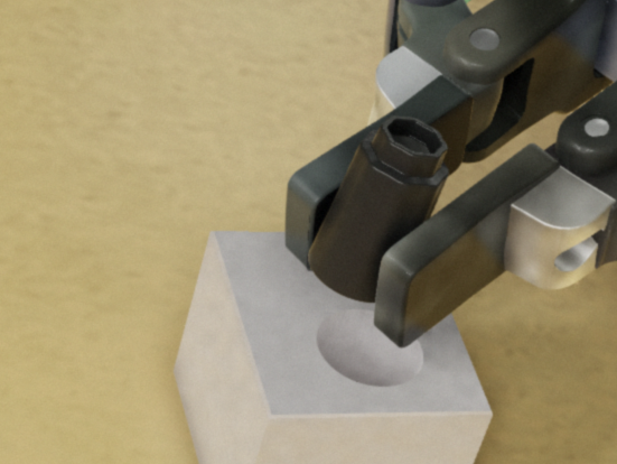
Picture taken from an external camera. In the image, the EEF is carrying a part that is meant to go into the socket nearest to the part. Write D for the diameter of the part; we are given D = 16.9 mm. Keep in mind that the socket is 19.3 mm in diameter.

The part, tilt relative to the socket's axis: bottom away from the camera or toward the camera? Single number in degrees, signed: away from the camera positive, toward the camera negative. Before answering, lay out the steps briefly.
If it were straight, the part would be seen about 50° from end-on
It's seen about 57° from end-on
Its rear end leans 57 - 50 = 7° away from the camera, so its bottom points toward the camera
So: -7
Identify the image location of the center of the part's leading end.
[354, 271]
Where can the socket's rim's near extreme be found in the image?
[358, 382]
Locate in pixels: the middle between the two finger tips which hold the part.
[344, 269]
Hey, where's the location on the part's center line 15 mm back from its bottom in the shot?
[384, 203]
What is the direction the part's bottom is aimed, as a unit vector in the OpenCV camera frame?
[-0.31, 0.76, 0.57]
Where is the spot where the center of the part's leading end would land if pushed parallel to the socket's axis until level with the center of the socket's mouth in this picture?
[333, 334]
